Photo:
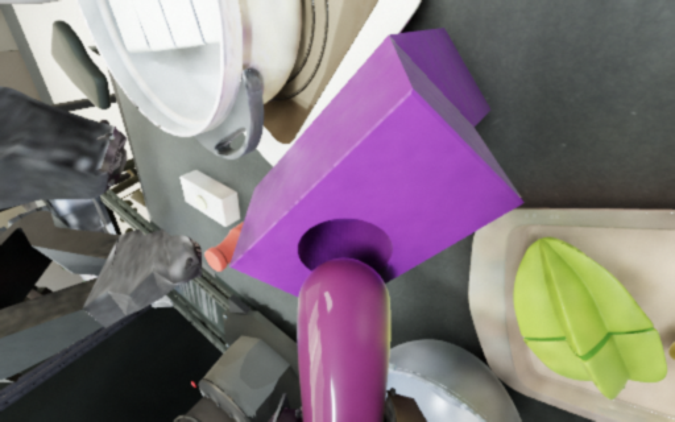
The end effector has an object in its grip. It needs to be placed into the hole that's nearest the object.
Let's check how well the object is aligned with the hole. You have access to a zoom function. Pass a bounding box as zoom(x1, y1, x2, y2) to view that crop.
zoom(190, 132, 480, 422)
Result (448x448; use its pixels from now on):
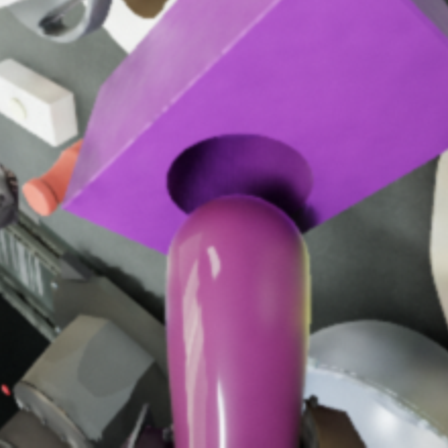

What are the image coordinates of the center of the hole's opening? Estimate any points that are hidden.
[239, 186]

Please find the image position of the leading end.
[238, 198]

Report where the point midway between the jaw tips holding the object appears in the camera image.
[237, 429]

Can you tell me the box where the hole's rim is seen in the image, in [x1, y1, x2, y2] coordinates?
[166, 133, 313, 228]

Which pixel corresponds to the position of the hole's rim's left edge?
[166, 186]

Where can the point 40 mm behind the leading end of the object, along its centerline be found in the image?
[237, 393]

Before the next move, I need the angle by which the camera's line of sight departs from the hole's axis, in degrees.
51 degrees

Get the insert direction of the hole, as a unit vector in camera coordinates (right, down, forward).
[0.01, -0.68, 0.73]

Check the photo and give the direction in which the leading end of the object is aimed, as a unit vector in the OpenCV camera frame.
[0.01, -0.89, 0.46]

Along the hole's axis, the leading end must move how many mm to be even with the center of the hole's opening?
2 mm

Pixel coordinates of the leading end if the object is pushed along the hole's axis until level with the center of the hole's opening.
[238, 191]

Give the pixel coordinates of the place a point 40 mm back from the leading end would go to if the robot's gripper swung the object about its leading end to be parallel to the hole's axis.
[240, 381]

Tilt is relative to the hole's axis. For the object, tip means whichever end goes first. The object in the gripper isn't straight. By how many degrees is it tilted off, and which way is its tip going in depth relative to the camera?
20°, tip toward the camera

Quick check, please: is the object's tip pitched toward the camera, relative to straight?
Yes

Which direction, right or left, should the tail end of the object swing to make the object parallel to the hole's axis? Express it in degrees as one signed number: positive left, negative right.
-1

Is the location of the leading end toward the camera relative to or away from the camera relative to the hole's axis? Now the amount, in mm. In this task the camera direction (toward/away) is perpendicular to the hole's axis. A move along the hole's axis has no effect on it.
Away, 2 mm

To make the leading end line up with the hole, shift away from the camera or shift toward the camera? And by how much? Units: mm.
Toward, 2 mm

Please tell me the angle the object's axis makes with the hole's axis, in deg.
20 degrees
